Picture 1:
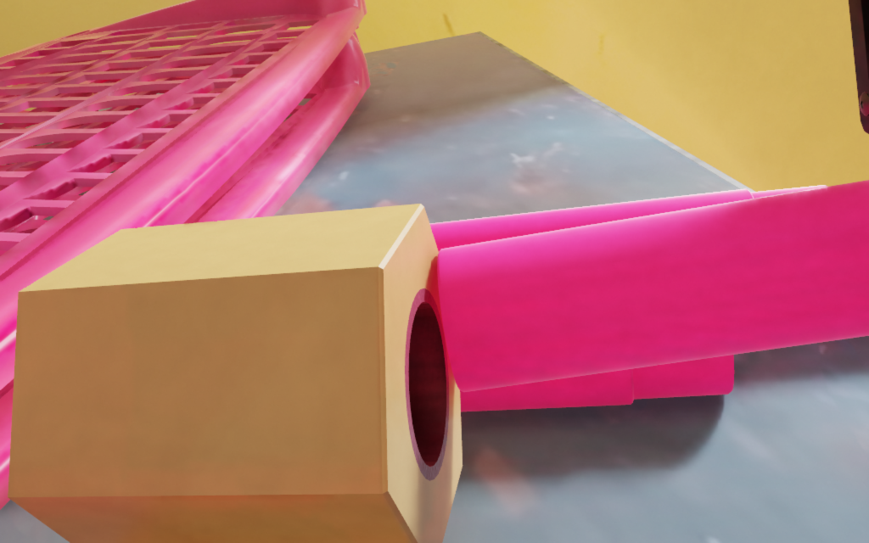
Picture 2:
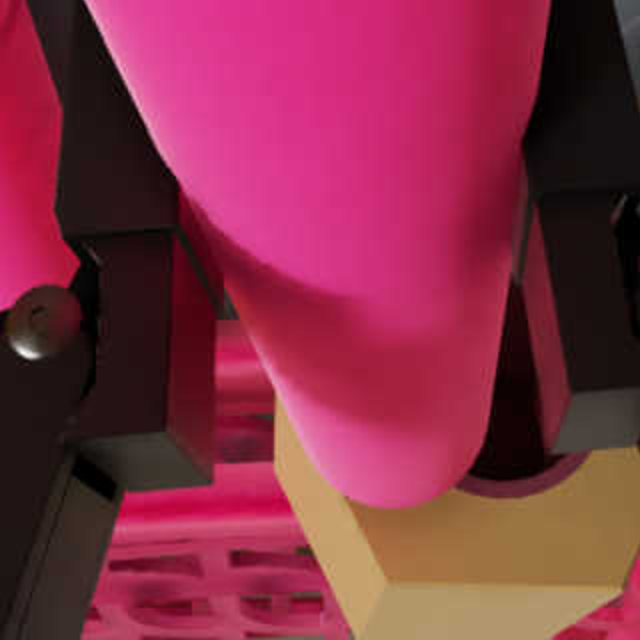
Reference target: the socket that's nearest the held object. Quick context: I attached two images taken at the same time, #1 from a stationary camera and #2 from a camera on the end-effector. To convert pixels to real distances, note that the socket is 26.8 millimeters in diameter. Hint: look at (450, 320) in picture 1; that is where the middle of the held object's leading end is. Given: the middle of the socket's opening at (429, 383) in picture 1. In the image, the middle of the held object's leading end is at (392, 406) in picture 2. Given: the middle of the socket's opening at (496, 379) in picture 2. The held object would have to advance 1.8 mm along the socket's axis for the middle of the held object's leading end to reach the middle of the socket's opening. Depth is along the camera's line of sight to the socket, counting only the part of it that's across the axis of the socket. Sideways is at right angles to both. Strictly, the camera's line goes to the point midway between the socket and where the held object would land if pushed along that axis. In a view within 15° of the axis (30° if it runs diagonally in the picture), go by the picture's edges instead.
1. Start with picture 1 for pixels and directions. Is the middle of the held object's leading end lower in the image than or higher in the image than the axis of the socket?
higher
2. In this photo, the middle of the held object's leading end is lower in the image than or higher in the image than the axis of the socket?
higher
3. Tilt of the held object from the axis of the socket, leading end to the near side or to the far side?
near side
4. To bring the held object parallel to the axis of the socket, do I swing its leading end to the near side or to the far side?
far side
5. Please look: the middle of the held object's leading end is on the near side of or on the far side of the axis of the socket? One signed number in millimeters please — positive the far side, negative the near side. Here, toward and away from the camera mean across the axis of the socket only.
+11.1
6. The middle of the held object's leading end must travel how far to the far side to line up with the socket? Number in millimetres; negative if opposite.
-11.1
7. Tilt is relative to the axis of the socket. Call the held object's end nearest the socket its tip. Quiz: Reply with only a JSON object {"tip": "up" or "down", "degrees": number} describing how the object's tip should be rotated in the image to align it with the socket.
{"tip": "up", "degrees": 6}
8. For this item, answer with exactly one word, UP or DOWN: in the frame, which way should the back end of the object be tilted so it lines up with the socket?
DOWN
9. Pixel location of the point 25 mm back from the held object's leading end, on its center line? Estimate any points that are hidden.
(591, 299)
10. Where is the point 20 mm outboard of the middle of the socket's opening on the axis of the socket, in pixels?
(551, 378)
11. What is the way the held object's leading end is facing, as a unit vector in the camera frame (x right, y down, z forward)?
[-0.98, 0.15, 0.12]
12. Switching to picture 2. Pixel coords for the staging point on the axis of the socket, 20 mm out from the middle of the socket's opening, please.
(521, 331)
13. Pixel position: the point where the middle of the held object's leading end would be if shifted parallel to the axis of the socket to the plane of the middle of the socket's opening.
(391, 410)
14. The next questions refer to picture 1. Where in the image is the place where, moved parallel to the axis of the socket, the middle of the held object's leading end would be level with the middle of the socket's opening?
(440, 320)
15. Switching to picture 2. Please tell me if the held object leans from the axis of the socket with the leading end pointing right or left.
right
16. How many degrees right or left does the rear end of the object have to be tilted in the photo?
5° right.
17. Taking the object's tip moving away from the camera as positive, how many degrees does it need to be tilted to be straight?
-5°
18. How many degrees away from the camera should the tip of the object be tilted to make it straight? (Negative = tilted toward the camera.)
-5°
